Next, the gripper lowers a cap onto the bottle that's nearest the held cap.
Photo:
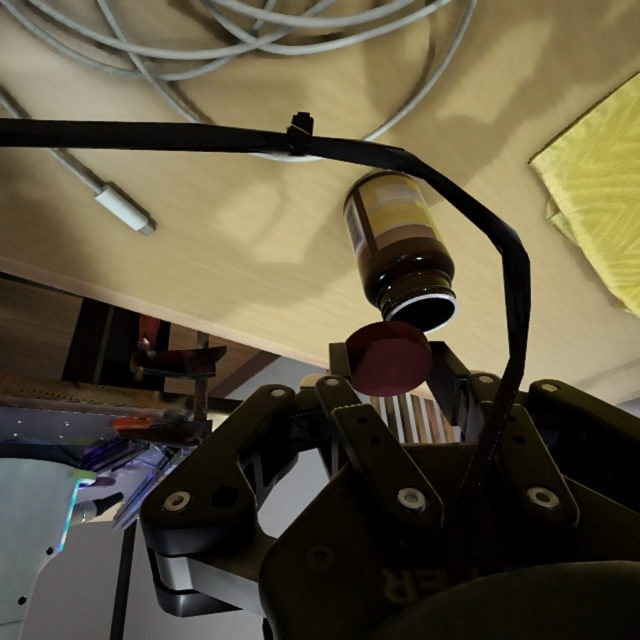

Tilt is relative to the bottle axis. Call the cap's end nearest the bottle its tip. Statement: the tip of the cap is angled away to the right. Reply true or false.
true

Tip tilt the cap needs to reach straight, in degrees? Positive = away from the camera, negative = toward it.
-17°

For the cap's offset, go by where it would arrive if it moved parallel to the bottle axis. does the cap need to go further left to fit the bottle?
no

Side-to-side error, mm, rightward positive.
-21.6 mm

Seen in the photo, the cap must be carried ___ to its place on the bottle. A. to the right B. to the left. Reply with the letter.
A
